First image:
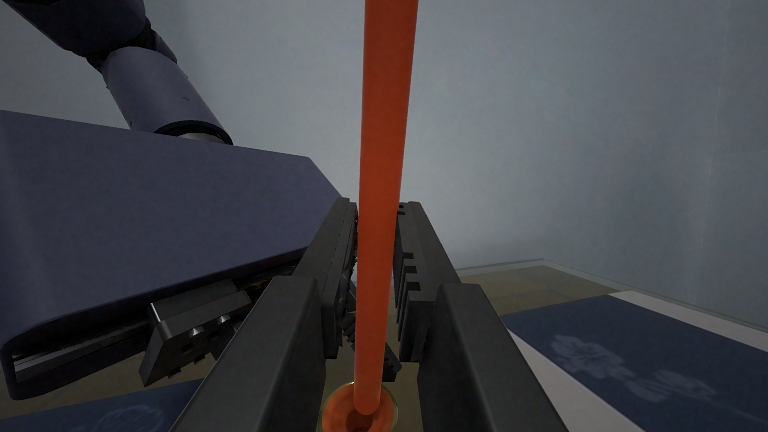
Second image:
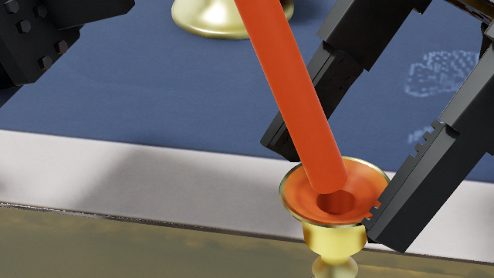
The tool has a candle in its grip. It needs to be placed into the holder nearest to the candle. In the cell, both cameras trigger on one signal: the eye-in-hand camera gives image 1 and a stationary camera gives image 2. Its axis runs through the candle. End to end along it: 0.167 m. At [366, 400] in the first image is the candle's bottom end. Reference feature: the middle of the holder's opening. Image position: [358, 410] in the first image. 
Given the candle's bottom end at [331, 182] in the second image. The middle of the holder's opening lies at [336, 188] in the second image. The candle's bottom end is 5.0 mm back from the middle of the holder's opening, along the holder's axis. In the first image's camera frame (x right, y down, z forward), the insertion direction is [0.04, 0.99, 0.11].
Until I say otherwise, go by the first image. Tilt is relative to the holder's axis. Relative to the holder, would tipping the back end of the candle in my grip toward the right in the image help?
No
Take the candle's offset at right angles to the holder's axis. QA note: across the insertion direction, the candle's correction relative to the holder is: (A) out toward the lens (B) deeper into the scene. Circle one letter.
B
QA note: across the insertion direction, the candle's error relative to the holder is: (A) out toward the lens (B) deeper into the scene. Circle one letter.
A
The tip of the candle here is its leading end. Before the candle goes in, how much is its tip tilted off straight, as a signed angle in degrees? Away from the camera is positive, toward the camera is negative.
+19°
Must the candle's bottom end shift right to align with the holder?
No
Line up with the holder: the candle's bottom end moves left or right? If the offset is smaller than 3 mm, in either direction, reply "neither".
Left
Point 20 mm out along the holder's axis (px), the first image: [356, 369]
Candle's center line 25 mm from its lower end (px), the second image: [303, 115]
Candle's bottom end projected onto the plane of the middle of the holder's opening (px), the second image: [330, 195]
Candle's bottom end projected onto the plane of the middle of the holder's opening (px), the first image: [367, 410]
